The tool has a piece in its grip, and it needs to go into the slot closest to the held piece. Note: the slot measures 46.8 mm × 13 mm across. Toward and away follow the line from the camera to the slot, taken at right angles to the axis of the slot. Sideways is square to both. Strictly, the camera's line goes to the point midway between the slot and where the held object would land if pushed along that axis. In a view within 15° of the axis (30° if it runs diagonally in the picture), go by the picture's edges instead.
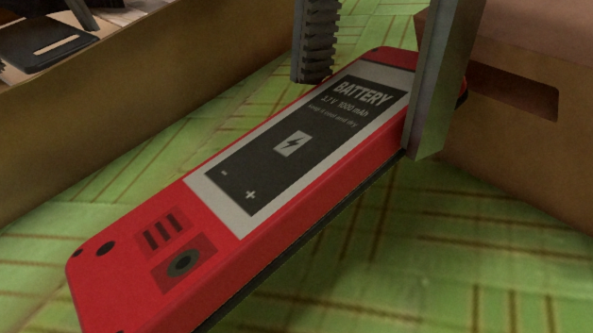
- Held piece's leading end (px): (423, 65)
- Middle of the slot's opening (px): (491, 82)
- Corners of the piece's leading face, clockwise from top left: (382, 43), (463, 58), (471, 90), (392, 70)
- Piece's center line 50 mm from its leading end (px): (311, 151)
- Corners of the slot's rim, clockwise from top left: (434, 47), (559, 88), (557, 123), (438, 78)
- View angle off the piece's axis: 57°
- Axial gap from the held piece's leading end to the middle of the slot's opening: 3.6 mm
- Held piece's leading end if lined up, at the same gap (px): (485, 88)
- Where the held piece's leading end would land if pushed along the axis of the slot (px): (430, 60)
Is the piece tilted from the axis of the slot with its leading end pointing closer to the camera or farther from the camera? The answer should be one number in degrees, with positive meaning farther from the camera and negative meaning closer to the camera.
-3
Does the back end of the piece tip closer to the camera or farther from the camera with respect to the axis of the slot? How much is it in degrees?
Farther, 3°
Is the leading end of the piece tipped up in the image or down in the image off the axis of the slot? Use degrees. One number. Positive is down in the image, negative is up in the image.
-1
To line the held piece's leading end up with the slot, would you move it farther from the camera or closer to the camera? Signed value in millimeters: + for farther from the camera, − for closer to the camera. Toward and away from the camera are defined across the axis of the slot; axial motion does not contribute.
-18.4
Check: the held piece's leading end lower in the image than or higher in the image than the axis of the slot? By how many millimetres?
Higher, 18.8 mm
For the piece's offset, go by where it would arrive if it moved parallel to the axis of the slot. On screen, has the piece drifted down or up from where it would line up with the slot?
Up
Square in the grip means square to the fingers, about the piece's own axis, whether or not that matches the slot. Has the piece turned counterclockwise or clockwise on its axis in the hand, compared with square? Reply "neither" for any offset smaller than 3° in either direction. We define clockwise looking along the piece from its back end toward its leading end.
Counterclockwise
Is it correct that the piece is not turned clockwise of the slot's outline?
Yes
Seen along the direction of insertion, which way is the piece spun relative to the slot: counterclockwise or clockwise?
It's spun counterclockwise.
